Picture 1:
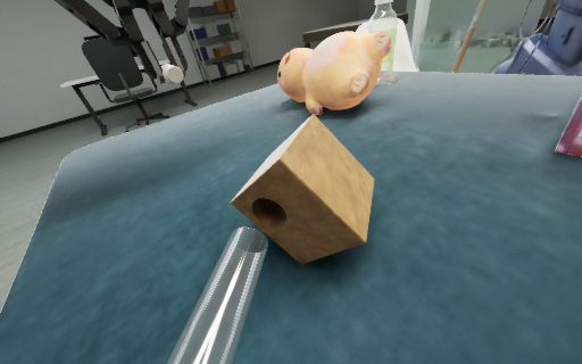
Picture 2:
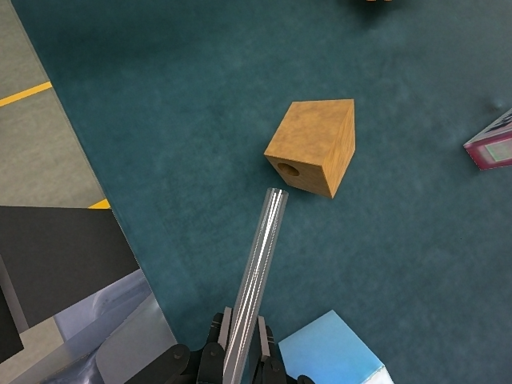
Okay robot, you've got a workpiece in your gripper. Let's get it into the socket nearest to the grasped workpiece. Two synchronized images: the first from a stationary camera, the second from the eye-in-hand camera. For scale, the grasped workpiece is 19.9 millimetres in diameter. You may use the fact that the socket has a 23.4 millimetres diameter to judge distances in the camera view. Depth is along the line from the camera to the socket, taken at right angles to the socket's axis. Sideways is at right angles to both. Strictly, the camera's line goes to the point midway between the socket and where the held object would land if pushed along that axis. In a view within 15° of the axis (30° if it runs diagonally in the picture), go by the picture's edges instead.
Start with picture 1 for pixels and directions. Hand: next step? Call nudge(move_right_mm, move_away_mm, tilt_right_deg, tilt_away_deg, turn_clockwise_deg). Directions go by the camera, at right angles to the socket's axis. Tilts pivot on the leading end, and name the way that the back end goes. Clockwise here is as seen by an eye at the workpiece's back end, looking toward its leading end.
nudge(1.1, 2.5, -8, 9, 0)
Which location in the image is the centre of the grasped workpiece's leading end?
[249, 240]
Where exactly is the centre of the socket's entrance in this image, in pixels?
[269, 213]
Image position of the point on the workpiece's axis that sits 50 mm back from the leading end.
[205, 350]
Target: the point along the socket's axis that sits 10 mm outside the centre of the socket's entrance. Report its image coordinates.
[261, 224]
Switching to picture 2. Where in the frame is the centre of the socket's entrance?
[288, 169]
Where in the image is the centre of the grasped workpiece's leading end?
[278, 191]
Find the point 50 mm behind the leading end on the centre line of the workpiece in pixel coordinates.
[263, 245]
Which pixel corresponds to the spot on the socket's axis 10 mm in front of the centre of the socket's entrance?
[283, 178]
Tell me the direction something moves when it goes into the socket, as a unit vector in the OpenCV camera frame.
[0.47, -0.87, 0.15]
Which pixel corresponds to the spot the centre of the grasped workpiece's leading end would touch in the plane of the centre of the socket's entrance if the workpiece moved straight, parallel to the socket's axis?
[289, 169]
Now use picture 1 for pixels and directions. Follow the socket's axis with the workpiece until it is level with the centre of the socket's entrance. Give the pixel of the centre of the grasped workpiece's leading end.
[268, 210]
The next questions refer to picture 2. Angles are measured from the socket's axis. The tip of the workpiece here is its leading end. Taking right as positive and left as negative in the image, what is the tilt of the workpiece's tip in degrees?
-12°
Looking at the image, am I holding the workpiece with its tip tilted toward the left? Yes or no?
Yes
